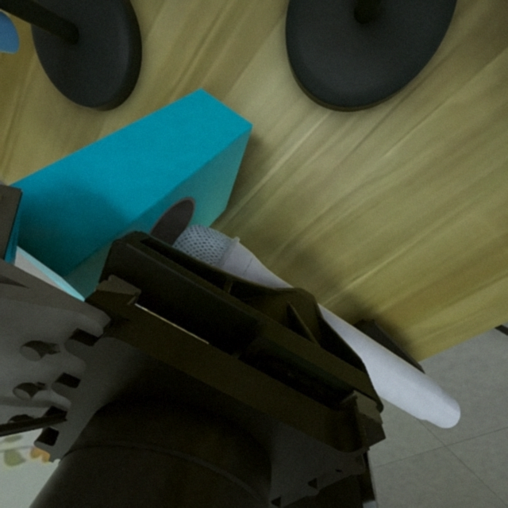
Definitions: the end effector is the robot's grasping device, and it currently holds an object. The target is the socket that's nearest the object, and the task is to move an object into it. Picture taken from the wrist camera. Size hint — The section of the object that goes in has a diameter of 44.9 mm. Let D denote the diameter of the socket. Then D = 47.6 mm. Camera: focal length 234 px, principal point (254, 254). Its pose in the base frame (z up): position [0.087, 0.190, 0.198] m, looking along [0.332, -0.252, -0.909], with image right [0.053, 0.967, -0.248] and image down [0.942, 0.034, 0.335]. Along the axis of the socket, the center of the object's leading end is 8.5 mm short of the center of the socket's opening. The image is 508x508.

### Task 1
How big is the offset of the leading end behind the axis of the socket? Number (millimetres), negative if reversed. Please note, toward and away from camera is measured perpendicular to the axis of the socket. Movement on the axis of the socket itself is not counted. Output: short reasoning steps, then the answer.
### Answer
Leading end at (177, 244), socket at (170, 230)
Gap along the axis ≈ 8.5 mm
Pushed straight in, it lands at (167, 236)
Its miss has a component of 1.1 px away from the viewer
Scale that way ≈ 0.53 px/mm
Offset = 1.1 / 0.53 = 2.1 mm
Final answer: 2.1
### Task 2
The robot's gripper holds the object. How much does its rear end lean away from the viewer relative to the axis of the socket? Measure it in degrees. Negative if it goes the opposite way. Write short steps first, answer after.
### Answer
If it were straight, the object would be seen about 73° from end-on
It's seen about 78° from end-on
Its rear end leans 78 - 73 = 5° away from the viewer, so its leading end points toward the viewer
Final answer: 5
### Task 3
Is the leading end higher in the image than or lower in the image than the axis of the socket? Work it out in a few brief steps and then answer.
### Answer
Leading end at (177, 244), socket at (170, 230)
Gap along the axis ≈ 8.5 mm
Pushed straight in, it lands at (167, 236)
Its miss has a component of 7.5 px toward the bottom of the picture
Scale that way ≈ 1.51 px/mm
Offset = 7.5 / 1.51 = 5.0 mm
Final answer: lower
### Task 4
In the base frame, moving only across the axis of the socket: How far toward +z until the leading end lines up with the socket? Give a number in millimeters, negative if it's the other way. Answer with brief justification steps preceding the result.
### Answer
Move toward the bottom of the picture ≈ -4.9 mm, along [0.69, -0.49, 0.54]
Move away from the viewer ≈ -2.0 mm, along [0.44, -0.31, -0.84]
z: -4.9 × 0.54 + -2.0 × -0.84 = -1.0 mm
Final answer: -1.0
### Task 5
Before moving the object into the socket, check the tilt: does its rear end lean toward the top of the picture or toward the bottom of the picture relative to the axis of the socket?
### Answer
up
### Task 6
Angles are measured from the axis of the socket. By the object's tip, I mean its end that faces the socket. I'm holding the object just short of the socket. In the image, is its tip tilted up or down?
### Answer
Down
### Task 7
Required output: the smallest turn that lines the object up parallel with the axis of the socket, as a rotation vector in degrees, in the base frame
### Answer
[5, -3, 0]
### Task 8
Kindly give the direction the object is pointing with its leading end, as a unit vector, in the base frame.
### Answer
[-0.58, -0.81, 0.10]
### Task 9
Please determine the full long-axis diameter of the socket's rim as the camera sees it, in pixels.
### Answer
73
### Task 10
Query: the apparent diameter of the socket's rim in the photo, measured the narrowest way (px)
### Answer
26
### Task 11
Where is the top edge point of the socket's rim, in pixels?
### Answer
(192, 202)
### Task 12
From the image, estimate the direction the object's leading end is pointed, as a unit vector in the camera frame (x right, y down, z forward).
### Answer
[-0.84, -0.54, -0.08]
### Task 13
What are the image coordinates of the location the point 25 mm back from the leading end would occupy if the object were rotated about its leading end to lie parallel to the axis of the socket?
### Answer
(207, 265)
